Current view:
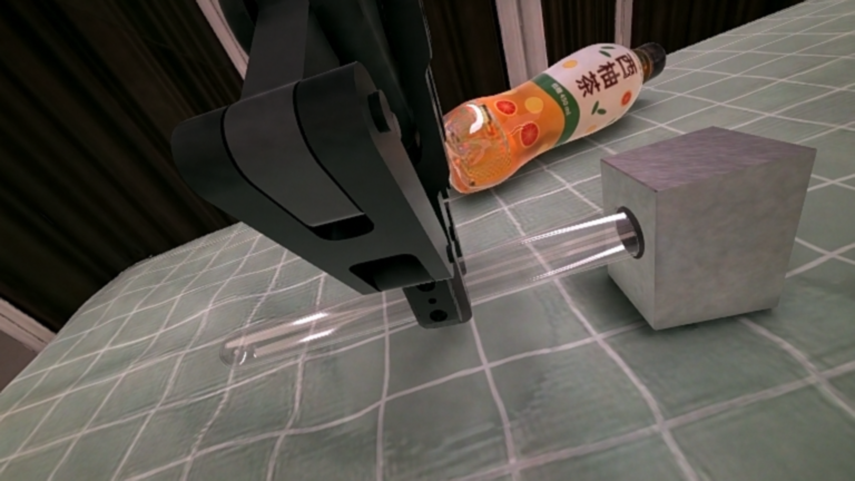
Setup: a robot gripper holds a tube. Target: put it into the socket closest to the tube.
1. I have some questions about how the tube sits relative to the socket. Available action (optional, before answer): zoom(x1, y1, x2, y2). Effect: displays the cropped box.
zoom(430, 150, 680, 400)
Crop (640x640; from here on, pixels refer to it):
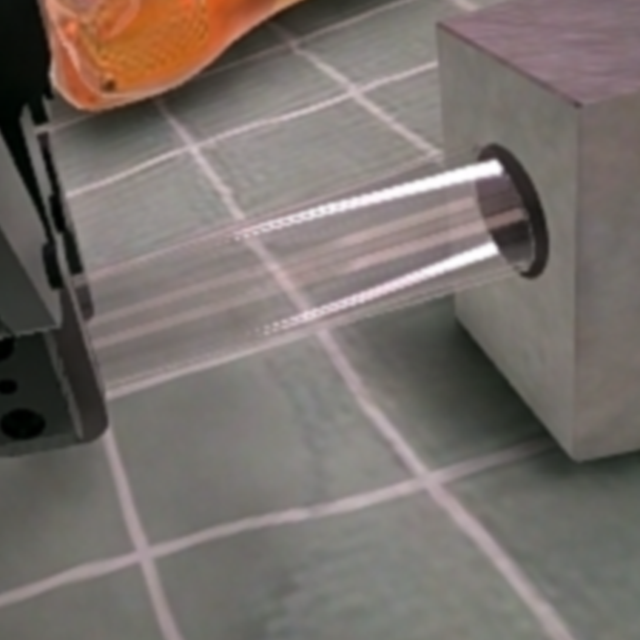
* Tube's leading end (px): [499, 205]
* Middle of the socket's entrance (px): [509, 211]
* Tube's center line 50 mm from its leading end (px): [171, 308]
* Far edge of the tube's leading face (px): [479, 210]
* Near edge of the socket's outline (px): [541, 203]
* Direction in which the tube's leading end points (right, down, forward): [0.91, -0.32, -0.25]
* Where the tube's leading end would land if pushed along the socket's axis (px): [513, 202]

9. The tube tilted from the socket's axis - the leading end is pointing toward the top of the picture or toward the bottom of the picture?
Up

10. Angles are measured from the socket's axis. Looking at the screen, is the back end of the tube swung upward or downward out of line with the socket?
downward

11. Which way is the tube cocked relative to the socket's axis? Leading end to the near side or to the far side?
Near side

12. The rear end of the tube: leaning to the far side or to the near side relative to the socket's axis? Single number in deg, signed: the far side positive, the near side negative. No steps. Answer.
5

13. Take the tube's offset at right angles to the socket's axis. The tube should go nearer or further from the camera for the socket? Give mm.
Further, 2 mm.
